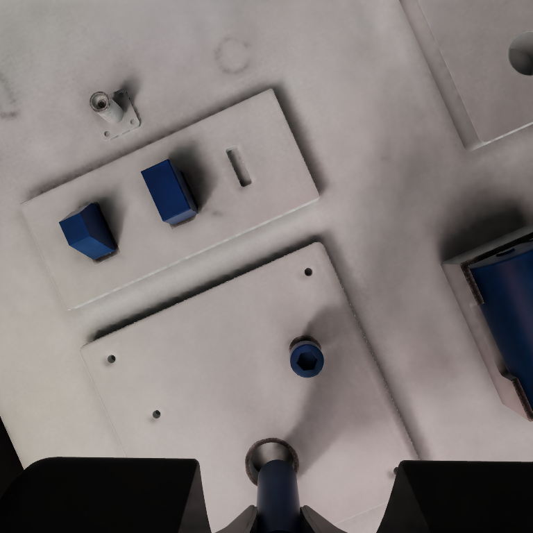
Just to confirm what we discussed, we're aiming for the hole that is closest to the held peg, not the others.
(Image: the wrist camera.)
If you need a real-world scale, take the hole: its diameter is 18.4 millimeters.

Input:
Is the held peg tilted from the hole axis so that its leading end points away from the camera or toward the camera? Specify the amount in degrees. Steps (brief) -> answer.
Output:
If it were straight, the held peg would be seen about 27° from end-on
It's seen about 25° from end-on
Its rear end leans 27 - 25 = 2° toward the camera, so its leading end points away from the camera
So: Away, 2°

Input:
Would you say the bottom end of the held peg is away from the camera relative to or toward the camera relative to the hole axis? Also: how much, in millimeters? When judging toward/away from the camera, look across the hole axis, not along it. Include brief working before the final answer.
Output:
Leading end at (277, 478), hole at (272, 464)
Gap along the axis ≈ 4.5 mm
Pushed straight in, it lands at (277, 473)
Its miss has a component of 8.5 px away from the camera
Scale that way ≈ 2.4 px/mm
Offset = 8.5 / 2.4 = 3.5 mm
So: Away, 3.5 mm
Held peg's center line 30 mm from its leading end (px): (278, 520)
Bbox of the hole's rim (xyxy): [250, 442, 294, 486]
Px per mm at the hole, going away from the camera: 2.4
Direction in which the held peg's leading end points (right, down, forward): [0.01, 0.01, 1.00]
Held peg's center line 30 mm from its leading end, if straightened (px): (277, 522)
